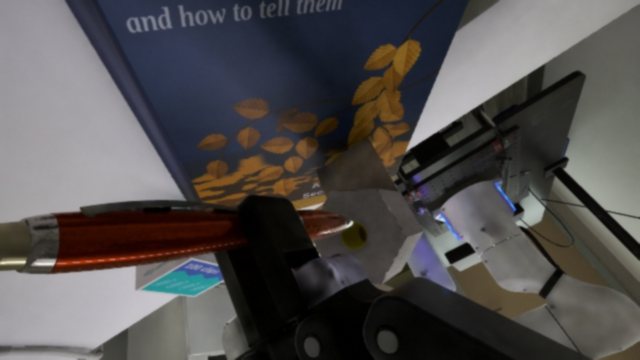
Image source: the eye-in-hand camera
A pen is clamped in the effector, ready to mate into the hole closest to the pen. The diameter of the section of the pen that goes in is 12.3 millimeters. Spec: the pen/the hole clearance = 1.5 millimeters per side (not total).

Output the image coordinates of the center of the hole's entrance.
(353, 235)

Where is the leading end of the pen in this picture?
(350, 222)

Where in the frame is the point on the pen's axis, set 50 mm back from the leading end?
(296, 225)

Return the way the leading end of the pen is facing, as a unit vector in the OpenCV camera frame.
[0.52, 0.09, 0.85]

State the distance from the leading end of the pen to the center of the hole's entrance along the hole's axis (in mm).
14.6 mm

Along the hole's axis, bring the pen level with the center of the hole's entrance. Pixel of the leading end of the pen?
(360, 220)

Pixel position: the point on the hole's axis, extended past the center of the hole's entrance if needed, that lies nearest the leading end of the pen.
(342, 237)

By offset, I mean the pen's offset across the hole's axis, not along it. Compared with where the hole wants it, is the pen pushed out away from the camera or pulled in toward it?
Pulled in

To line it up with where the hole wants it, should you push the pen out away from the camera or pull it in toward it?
Push out

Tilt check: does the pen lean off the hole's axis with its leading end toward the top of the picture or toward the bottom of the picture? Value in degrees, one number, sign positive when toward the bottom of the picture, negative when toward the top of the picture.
1.2

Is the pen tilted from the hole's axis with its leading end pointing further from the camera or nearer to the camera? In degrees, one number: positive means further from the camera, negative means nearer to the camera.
-0.5

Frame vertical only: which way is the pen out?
Toward the top

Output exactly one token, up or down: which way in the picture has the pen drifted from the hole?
up
